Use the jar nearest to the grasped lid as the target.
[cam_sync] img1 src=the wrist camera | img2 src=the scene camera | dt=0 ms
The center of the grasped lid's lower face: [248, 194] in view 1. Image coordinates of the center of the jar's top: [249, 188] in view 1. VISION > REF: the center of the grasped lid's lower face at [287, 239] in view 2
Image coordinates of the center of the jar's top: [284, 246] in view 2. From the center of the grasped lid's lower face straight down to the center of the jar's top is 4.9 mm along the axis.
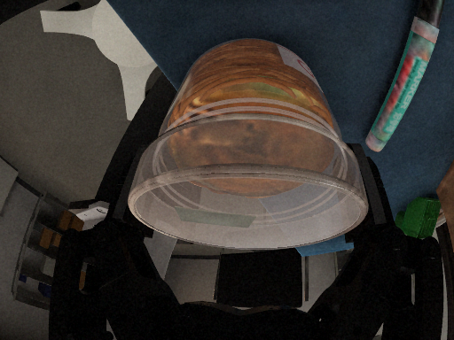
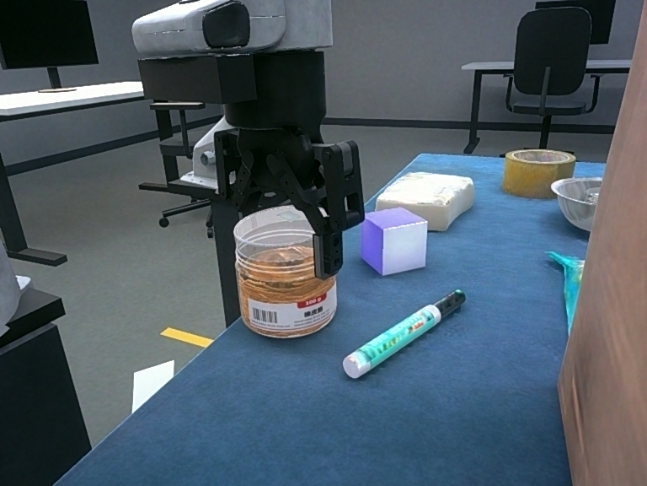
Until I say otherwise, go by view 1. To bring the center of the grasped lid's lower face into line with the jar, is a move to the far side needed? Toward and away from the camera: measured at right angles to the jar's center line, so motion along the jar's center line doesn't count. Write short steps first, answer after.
View 1: leading end at [248, 194], jar at [249, 188]
View 2: leading end at [287, 239], jar at [284, 246]
Let g be the gap along the axis, d the offset away from view 1's camera, and s the offset to the right in view 1
s ≈ -0.5 mm
In view 1 it looks 2.5 mm out along the axis: 0.86 g + 0.51 d = 2.5
In view 2 it looks 5.5 mm out along the axis: 0.92 g - 0.24 d - 0.3 s = 5.5
Solving: g = 4.9 mm, d = -3.4 mm
Answer: yes

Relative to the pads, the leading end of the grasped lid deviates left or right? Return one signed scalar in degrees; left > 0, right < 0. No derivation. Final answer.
0

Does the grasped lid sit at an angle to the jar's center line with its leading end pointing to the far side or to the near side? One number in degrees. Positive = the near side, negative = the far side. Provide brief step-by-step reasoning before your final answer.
Leading end at [248, 194]
10 mm back along its center line: [247, 219]
If it were straight, that would be at [247, 219]
The difference has a component of 0.7 px to the far side
At about 1.02 px/mm, that's 0.7 / 1.02 = 0.7 mm
Its rear end leans asin(0.7 / 10) = 4° that way, so its leading end points to the near side
Answer: 4
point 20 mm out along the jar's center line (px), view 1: [248, 235]
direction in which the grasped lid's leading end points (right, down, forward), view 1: [0.08, -0.85, 0.52]
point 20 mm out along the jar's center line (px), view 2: [283, 223]
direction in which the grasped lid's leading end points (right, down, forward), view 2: [0.09, 0.90, 0.42]
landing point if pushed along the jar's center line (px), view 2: [287, 245]
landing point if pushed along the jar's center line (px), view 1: [248, 184]

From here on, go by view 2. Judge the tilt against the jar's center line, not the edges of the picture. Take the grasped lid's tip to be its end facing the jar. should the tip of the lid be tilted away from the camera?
no

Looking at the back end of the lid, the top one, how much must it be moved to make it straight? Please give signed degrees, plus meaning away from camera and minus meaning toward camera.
+2°

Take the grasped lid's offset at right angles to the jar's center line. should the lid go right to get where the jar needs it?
no

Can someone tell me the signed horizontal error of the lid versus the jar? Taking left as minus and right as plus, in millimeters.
+2.2 mm
